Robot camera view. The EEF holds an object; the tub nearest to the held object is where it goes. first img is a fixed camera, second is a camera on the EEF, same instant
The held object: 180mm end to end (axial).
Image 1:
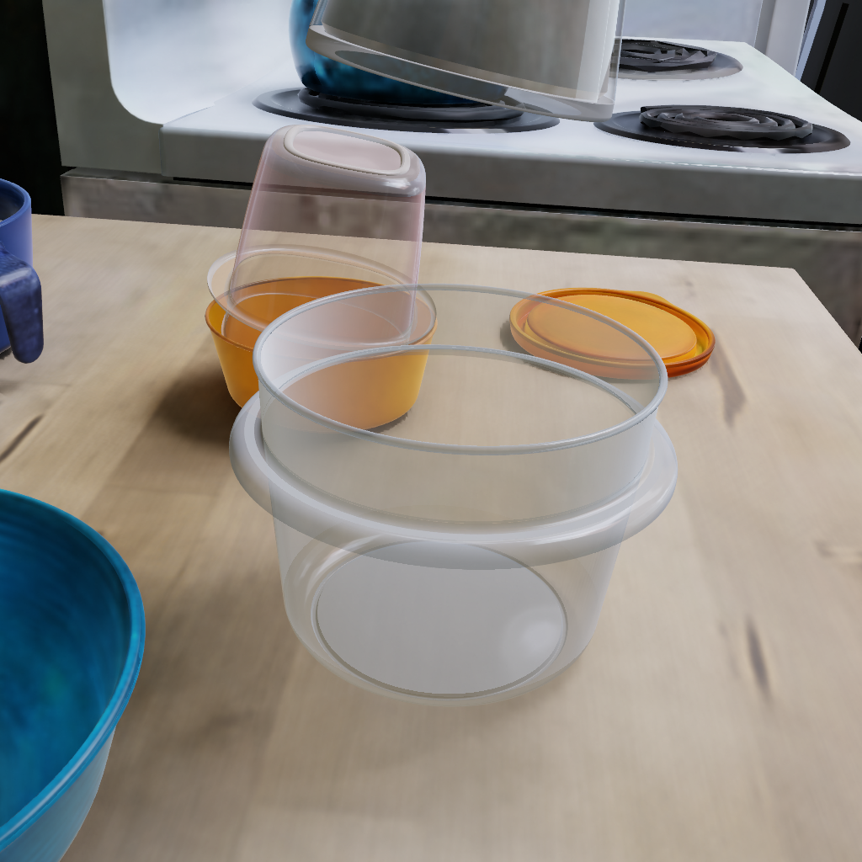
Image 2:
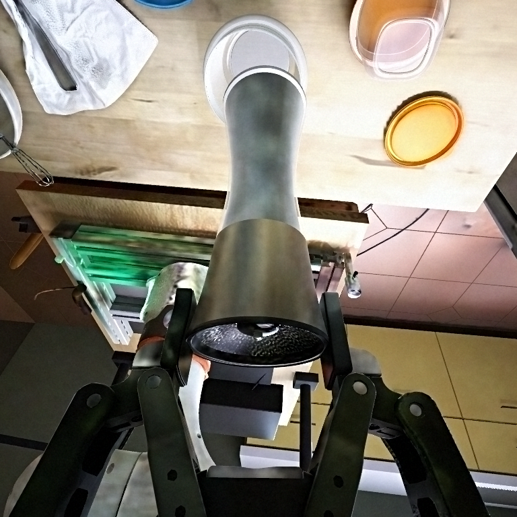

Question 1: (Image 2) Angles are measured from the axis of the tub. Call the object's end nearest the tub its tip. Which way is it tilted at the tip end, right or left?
left

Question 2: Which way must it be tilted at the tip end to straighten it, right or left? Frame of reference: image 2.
right

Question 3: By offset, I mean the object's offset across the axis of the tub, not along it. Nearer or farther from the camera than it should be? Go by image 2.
nearer

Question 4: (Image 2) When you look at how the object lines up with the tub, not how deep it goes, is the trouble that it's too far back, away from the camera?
No

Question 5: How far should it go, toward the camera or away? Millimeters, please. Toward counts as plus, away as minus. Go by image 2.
-8 mm

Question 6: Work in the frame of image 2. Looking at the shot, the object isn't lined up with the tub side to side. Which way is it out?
Right

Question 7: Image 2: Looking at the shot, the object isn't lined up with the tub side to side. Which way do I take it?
Left

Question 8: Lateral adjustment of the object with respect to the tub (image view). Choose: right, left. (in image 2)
Left

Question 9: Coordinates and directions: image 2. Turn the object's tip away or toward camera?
away

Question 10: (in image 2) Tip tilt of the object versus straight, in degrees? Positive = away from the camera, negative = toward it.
-8°

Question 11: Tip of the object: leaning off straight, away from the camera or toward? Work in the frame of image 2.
Toward
